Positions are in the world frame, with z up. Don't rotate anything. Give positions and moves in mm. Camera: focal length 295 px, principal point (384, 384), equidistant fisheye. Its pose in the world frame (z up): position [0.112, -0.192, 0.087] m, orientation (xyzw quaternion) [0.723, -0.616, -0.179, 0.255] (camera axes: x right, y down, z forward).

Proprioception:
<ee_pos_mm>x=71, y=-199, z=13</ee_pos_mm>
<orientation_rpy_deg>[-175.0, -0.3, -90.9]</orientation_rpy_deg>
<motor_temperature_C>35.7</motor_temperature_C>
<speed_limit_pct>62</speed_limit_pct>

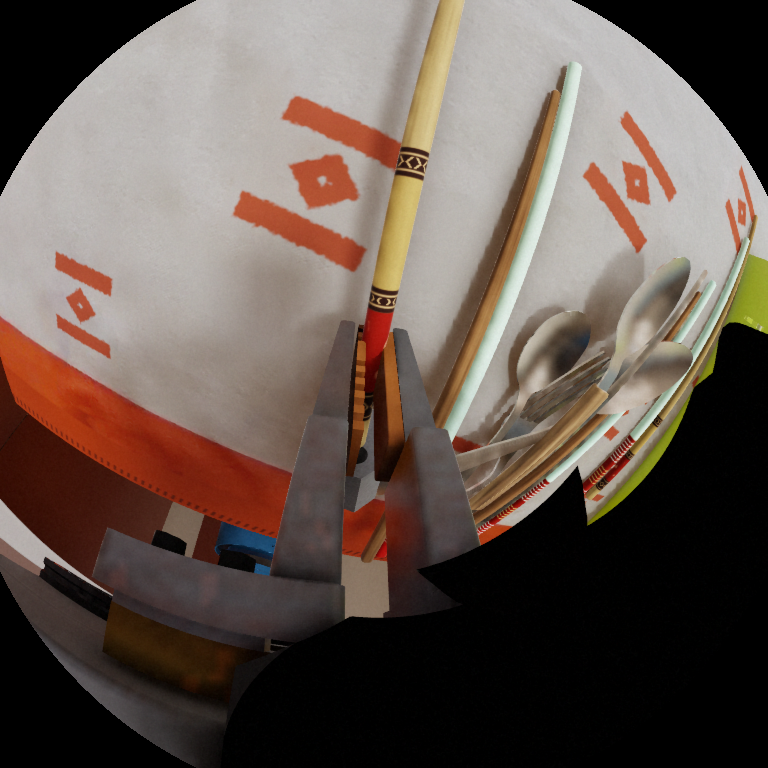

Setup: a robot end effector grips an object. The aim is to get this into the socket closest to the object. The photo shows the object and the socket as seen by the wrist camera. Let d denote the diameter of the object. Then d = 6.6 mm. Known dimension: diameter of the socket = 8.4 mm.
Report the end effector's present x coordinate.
71 mm
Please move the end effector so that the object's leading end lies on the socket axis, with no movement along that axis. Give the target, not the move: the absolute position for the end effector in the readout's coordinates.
x=71, y=-199, z=16
